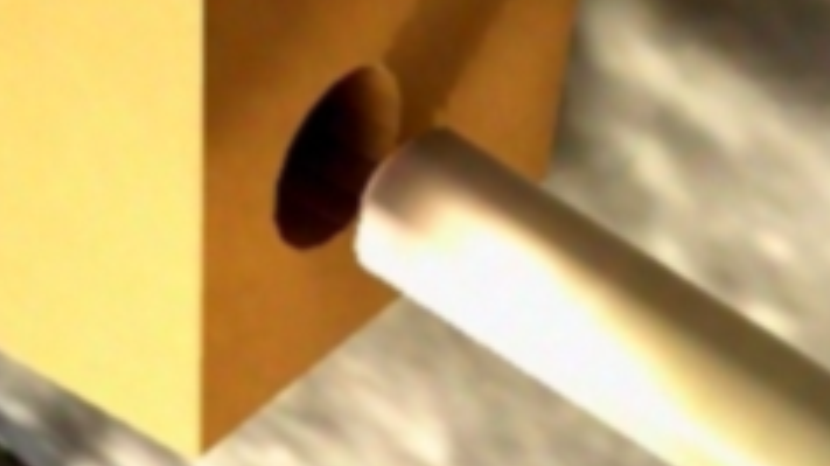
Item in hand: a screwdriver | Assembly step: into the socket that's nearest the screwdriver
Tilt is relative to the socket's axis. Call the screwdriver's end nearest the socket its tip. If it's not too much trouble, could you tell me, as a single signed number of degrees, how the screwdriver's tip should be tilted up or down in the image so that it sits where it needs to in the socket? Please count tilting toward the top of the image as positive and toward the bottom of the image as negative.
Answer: -4°
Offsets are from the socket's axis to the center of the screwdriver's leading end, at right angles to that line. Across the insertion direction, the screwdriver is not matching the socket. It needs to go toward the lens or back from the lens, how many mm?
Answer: Toward the lens, 4.1 mm.
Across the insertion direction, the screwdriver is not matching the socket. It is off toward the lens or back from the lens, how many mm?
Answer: Back from the lens, 4.1 mm.
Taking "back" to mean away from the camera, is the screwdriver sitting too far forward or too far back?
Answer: too far back
